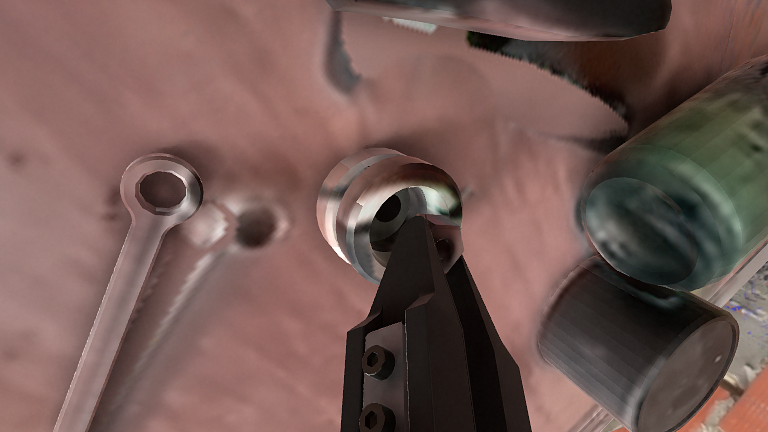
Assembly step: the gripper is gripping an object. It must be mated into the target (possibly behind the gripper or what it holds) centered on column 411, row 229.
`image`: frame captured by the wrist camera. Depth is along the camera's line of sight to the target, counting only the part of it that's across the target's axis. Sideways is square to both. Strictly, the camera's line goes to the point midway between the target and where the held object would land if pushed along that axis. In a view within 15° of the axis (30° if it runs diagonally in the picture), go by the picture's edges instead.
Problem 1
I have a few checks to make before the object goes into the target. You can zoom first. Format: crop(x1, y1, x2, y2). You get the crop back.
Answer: crop(330, 170, 480, 320)
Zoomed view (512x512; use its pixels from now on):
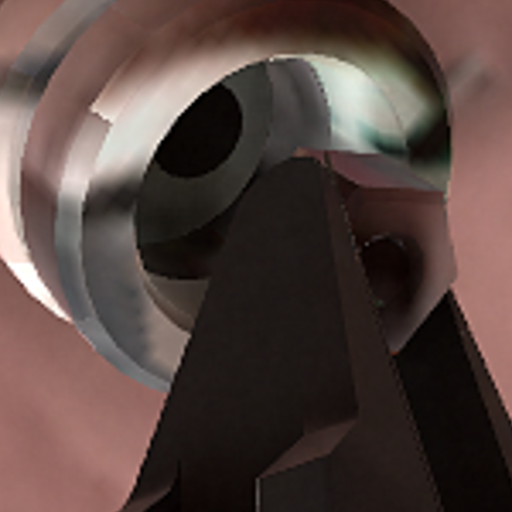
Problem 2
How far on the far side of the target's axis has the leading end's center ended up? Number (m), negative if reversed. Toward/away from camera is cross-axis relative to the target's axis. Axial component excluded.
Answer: +0.0019
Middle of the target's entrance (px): (276,204)
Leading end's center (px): (314,227)
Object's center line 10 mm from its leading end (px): (383,277)
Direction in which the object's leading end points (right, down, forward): [-0.45, -0.34, 0.83]
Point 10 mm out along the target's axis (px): (340,253)
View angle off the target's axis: 38 degrees
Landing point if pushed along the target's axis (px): (293,211)
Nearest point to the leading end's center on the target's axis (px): (296,219)
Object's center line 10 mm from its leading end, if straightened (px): (381,279)
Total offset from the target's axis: 0.0020 m
